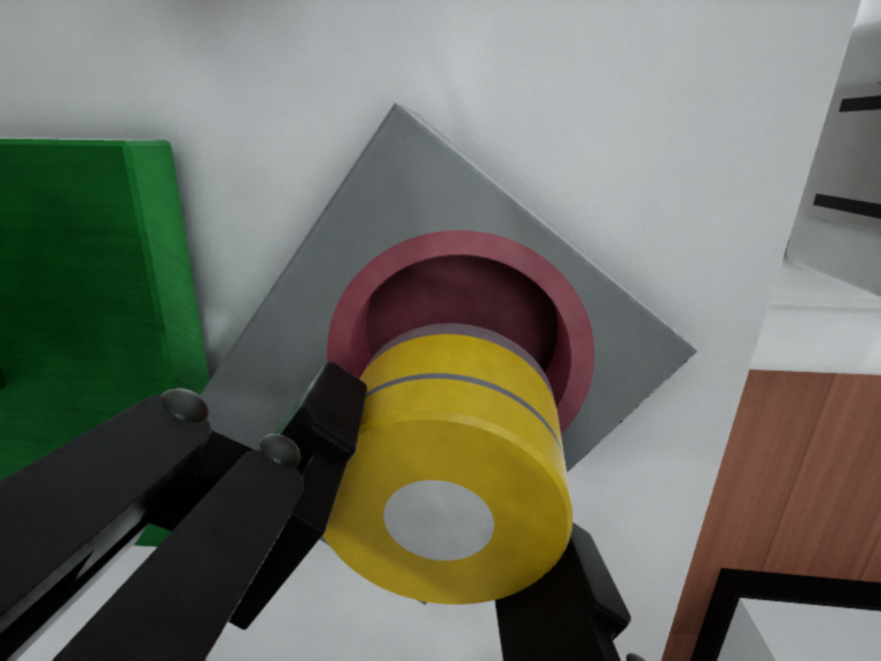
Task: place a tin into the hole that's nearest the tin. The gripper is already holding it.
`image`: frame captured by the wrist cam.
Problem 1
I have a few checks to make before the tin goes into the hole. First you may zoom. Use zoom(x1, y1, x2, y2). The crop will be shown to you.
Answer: zoom(200, 70, 740, 610)
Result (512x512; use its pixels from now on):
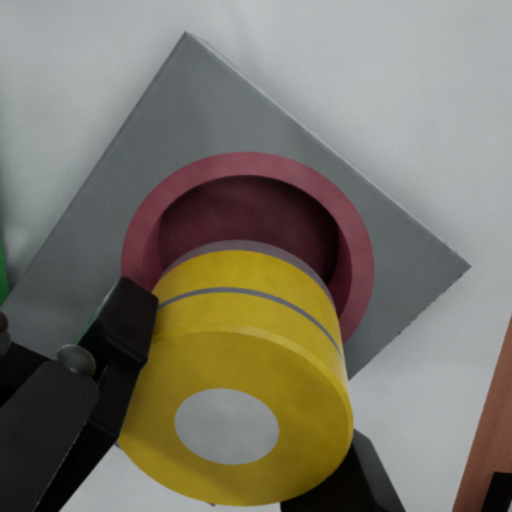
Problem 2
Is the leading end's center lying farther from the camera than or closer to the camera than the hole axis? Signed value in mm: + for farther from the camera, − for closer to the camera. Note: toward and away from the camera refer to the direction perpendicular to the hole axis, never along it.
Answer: 9
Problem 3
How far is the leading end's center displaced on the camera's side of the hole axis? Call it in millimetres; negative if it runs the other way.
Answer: -9
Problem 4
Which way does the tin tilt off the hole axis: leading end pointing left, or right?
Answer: right
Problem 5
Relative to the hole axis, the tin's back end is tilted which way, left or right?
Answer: left
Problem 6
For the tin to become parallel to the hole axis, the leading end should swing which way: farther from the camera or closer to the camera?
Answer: farther
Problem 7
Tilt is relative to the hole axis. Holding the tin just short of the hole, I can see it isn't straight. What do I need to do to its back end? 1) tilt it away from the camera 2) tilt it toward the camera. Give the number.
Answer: 2
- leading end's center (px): (241, 322)
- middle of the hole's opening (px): (245, 278)
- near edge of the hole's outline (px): (252, 175)
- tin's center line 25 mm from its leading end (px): (227, 418)
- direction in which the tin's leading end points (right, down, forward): [0.11, -0.45, 0.88]
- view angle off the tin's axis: 36°
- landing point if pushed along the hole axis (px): (242, 317)
